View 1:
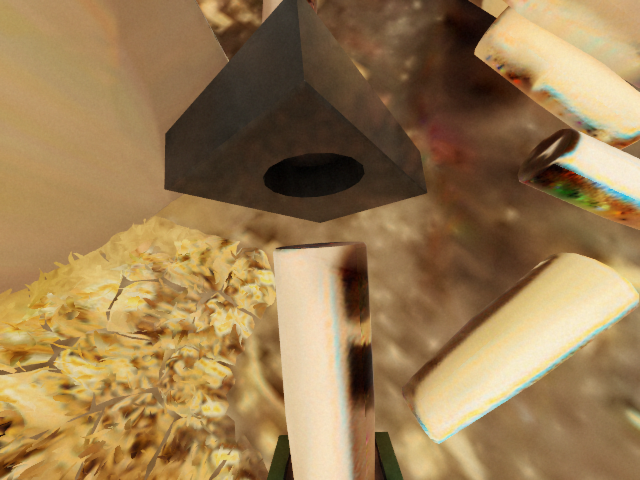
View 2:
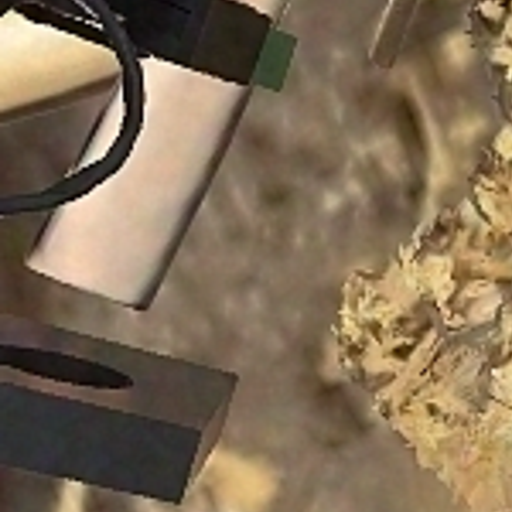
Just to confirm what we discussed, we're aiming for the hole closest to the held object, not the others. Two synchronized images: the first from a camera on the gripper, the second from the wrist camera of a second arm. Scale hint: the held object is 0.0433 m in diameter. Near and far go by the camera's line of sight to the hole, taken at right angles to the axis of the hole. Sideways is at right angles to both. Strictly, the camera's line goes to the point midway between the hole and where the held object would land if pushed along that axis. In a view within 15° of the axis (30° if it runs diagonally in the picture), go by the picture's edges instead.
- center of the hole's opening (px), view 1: (314, 179)
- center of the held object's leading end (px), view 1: (319, 244)
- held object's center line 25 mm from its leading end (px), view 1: (323, 297)
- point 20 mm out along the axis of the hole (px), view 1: (317, 218)
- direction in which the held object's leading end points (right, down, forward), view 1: [-0.07, -1.00, -0.03]
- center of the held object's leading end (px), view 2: (86, 288)
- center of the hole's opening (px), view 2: (61, 367)
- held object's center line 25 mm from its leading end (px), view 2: (115, 230)
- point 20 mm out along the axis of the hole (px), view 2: (75, 318)
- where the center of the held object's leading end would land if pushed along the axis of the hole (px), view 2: (63, 367)
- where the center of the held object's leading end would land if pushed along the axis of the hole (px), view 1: (313, 180)
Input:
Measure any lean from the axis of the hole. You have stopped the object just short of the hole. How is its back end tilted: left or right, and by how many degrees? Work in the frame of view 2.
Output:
Right, 9°
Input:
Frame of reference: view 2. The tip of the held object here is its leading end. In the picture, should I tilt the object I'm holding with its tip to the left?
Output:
No
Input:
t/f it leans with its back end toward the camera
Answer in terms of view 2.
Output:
false
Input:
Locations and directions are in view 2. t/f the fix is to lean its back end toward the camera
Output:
true
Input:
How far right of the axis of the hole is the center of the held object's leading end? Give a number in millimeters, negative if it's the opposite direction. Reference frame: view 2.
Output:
1
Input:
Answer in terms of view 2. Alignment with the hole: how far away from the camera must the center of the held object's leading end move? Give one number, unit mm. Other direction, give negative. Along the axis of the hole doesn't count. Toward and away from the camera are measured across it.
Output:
0
